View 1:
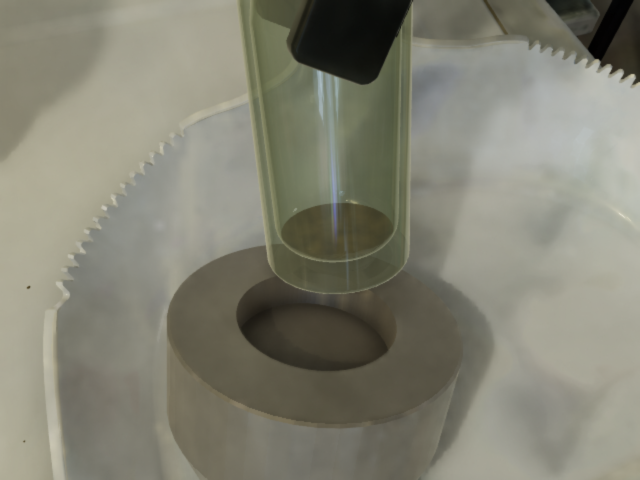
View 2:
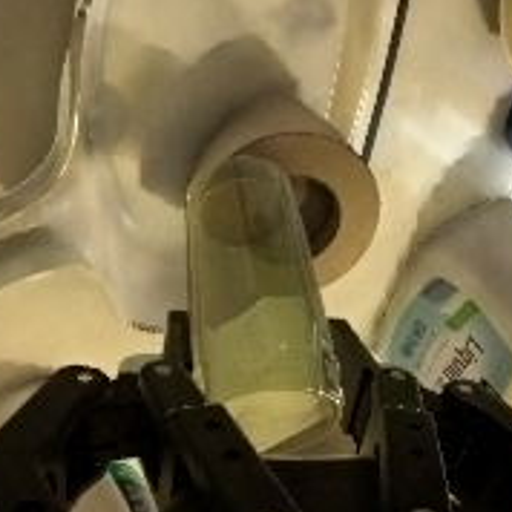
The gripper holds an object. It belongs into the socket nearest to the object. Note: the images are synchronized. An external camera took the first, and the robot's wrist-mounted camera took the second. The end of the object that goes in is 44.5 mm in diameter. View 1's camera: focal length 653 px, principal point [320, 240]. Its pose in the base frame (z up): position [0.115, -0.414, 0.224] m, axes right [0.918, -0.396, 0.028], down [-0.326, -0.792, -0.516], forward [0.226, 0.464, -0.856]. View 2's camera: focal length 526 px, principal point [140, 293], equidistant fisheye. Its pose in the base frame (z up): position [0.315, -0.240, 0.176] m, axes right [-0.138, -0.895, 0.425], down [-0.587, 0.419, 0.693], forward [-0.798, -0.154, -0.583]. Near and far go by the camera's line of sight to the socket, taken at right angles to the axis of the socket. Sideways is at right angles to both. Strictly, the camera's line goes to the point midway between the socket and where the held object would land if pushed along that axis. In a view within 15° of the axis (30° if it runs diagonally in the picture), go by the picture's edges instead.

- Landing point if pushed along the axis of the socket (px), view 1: [336, 268]
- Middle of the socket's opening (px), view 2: [290, 222]
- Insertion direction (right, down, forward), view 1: [-0.11, 0.86, 0.49]
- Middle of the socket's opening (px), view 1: [317, 316]

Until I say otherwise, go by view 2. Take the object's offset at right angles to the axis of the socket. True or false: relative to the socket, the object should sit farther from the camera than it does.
True
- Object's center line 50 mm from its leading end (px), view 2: [252, 290]
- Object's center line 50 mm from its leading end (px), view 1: [330, 103]
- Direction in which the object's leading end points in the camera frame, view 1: [0.06, 0.85, 0.52]
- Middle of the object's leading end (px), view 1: [338, 255]

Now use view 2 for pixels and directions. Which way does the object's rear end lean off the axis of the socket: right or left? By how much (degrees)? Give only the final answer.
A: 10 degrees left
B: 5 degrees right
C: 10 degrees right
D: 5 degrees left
D

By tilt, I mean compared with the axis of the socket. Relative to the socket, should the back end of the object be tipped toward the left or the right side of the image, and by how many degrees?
Toward the right side, 5 degrees
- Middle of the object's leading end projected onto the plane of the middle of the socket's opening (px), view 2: [238, 194]
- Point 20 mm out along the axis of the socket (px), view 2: [300, 247]
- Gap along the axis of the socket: 4.8 mm
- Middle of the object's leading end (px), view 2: [239, 199]

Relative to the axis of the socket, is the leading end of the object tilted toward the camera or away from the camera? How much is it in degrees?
Toward, 9 degrees

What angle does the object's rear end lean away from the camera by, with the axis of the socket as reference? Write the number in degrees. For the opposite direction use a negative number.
9
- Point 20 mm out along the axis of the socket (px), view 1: [325, 256]
